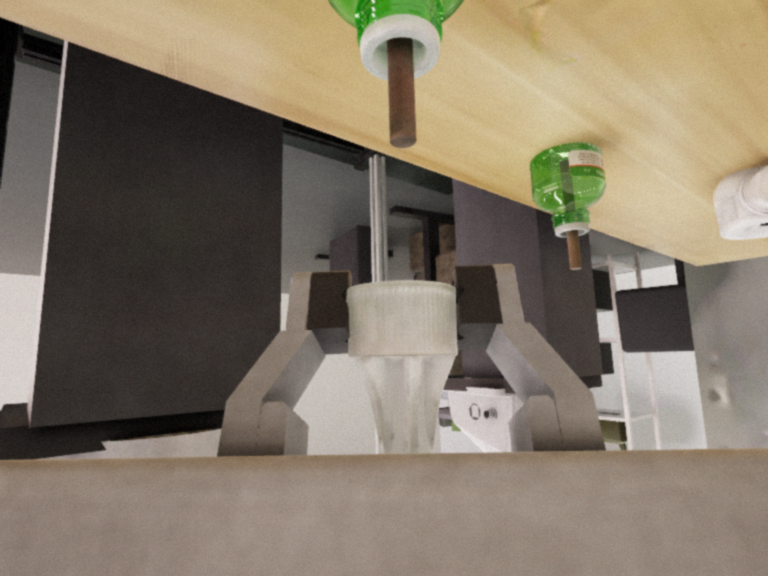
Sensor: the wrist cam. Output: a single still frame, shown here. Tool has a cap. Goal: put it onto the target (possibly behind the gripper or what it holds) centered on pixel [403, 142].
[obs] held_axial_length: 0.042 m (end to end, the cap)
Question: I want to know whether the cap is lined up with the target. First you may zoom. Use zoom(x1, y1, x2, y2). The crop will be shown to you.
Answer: zoom(230, 70, 560, 400)
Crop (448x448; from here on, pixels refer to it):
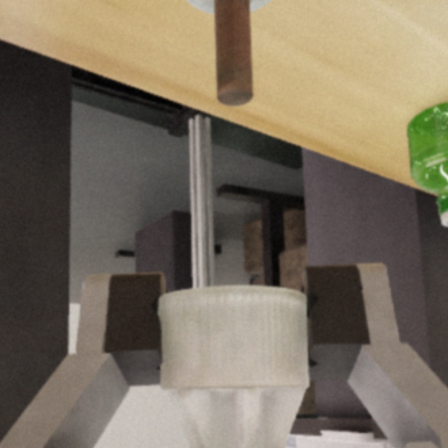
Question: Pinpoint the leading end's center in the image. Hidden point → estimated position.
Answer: [231, 298]
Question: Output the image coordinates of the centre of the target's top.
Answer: [234, 98]
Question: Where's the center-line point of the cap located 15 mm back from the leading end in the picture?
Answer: [234, 377]
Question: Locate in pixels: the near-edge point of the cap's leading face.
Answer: [230, 284]
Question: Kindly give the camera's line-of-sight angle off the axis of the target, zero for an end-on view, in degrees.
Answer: 63
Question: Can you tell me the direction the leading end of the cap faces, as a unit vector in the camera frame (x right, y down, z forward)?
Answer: [-0.03, -0.99, 0.17]
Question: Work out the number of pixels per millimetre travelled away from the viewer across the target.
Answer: 2.6
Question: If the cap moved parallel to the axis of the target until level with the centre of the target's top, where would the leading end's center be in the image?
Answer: [225, 118]
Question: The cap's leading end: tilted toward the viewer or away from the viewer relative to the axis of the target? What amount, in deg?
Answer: 0°
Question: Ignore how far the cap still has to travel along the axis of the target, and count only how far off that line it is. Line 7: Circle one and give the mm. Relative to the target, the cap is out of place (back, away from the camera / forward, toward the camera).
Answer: Back, away from the camera, 8.1 mm
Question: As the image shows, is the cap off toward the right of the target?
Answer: No
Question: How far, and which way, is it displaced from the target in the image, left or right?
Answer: 2.0 mm left
